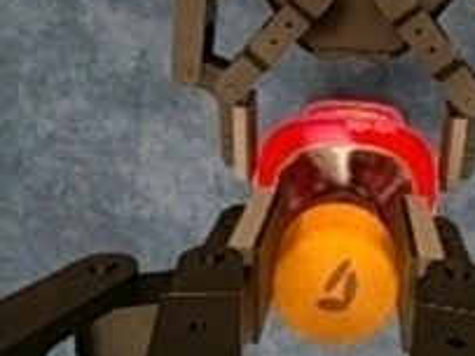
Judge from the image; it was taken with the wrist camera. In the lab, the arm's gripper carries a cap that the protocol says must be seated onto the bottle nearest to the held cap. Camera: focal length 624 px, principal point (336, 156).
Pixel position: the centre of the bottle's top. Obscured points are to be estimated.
(339, 245)

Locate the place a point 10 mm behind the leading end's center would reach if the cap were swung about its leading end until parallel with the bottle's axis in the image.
(335, 269)

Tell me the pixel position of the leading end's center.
(337, 257)

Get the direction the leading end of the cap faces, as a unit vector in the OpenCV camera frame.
[0.02, -0.27, 0.96]

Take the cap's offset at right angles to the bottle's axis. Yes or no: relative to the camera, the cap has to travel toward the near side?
Yes

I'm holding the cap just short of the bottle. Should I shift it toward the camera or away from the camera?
I should shift it toward the camera.

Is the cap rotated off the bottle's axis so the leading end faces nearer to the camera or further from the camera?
nearer

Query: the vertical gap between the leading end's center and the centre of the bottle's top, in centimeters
0.42

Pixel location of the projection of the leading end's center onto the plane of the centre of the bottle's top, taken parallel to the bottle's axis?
(337, 253)
